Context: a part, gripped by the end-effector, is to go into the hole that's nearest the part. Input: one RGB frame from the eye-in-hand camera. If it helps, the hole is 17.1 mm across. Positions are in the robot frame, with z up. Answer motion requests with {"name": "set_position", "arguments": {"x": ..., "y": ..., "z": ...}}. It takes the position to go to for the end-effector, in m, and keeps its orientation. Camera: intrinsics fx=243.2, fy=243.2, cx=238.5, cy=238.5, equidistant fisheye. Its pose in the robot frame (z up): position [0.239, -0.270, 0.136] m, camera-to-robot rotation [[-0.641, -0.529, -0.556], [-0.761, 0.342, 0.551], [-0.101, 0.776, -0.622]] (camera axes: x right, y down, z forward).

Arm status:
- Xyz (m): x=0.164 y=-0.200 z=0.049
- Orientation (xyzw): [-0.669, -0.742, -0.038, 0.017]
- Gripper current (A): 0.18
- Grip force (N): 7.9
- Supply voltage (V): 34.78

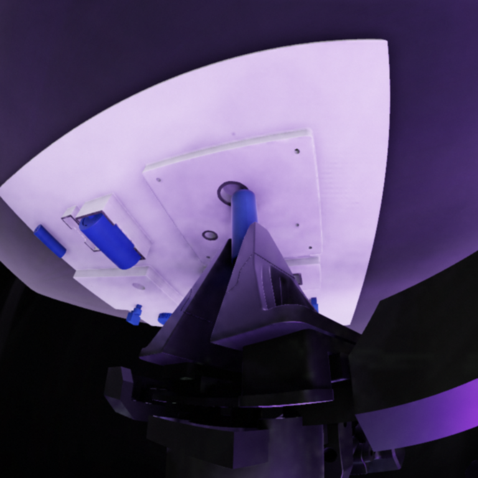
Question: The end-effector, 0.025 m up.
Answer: {"name": "set_position", "arguments": {"x": 0.164, "y": -0.200, "z": 0.074}}
